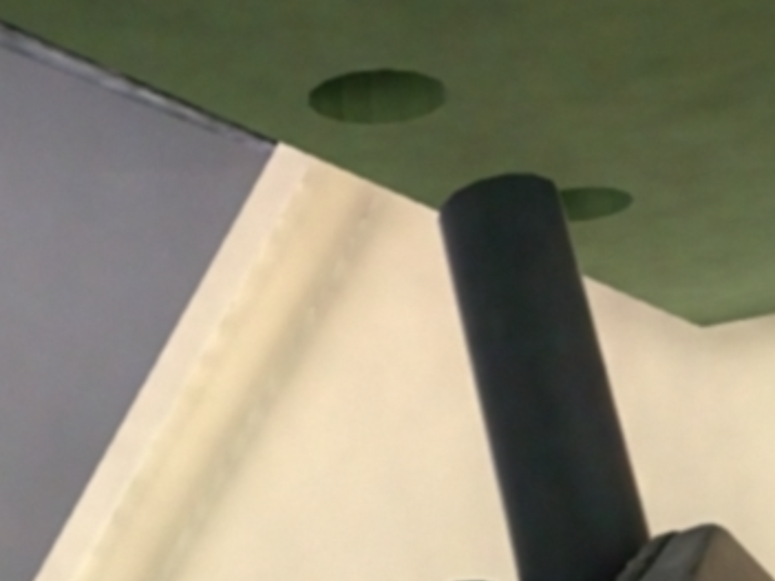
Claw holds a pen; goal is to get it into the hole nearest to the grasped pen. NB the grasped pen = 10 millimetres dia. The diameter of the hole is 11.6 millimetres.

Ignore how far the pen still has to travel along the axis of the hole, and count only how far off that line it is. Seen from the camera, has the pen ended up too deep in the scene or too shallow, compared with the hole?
Too shallow
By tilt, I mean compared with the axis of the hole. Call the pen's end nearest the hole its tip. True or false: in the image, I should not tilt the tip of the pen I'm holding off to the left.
True
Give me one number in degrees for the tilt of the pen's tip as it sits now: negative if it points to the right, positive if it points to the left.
+8°
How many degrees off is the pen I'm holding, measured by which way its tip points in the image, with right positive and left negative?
-8°
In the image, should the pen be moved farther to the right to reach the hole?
No
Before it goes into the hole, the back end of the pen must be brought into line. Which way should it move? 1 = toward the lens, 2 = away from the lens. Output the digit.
2
